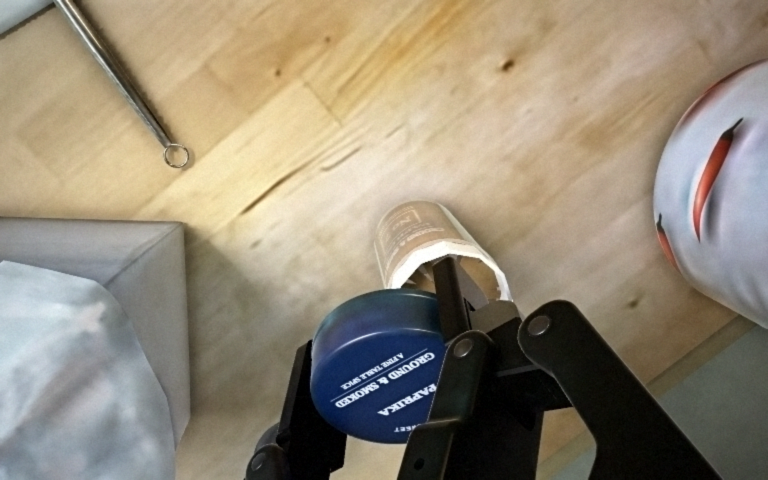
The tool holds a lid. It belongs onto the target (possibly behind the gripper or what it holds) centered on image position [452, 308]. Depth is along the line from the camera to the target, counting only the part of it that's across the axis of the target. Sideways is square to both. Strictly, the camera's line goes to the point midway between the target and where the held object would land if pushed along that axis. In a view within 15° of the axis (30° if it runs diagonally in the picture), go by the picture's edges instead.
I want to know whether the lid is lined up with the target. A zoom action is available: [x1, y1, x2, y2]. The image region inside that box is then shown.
[200, 60, 620, 480]
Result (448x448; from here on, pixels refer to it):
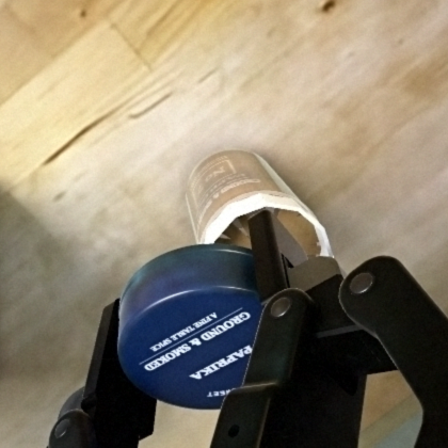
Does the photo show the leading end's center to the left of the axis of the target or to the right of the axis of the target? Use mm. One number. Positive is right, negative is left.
-23
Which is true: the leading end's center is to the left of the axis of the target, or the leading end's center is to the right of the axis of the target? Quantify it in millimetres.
left, 23 mm
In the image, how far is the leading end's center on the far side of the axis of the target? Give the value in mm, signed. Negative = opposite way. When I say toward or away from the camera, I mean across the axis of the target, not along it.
-10
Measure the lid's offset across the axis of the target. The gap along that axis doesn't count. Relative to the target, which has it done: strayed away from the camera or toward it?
toward
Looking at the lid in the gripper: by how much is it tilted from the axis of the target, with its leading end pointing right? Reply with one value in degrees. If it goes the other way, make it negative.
10.8
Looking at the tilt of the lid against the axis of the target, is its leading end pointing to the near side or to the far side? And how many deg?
near side, 20.9°
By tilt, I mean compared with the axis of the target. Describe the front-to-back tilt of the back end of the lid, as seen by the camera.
Leaning away from the camera
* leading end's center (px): (210, 310)
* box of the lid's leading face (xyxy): [119, 242, 300, 367]
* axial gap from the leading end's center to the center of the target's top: 39 mm
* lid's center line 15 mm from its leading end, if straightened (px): (215, 334)
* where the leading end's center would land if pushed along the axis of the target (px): (198, 263)
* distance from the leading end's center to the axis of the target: 25 mm
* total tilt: 23.4°
